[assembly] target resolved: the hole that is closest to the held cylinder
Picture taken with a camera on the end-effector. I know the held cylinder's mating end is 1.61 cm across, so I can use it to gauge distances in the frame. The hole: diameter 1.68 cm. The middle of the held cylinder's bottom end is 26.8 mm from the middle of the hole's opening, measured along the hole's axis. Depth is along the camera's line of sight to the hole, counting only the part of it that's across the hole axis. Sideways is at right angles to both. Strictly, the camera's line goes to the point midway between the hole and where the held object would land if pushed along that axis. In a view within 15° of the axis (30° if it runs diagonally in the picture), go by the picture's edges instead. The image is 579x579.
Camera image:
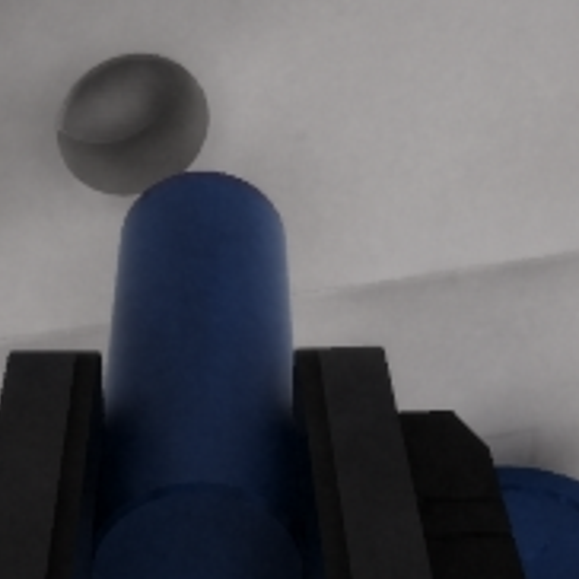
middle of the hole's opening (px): [134, 126]
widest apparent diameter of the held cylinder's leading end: 166 px
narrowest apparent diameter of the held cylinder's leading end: 146 px
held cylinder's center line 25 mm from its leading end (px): [204, 383]
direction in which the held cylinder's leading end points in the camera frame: [-0.06, -0.47, 0.88]
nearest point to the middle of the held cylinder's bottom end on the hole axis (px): [199, 241]
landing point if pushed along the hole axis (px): [137, 127]
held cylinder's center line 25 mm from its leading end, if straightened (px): [281, 379]

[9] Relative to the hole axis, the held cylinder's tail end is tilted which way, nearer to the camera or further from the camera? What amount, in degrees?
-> nearer, 7 degrees

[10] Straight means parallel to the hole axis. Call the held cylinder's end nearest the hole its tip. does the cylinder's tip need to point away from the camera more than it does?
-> no

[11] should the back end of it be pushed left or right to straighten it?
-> right

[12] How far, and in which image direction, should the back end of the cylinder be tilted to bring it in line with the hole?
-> 13° to the right
